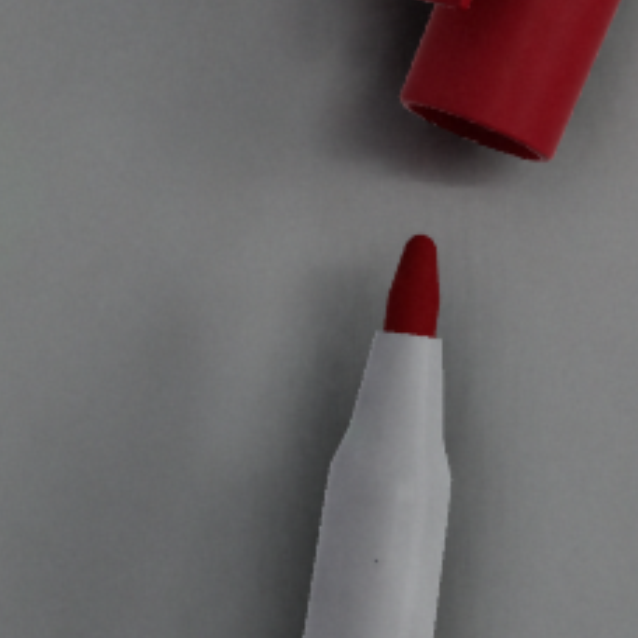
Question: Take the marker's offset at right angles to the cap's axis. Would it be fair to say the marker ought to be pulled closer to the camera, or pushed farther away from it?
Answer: pushed
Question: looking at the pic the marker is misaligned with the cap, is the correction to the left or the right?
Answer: to the right
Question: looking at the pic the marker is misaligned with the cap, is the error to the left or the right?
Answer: to the left
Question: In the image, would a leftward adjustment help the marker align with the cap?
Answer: No
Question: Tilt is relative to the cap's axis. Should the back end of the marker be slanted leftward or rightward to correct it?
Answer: It should be slanted leftward.
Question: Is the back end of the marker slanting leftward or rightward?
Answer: It slants rightward.
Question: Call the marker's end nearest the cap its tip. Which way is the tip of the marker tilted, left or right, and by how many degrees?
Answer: Left, 14 degrees
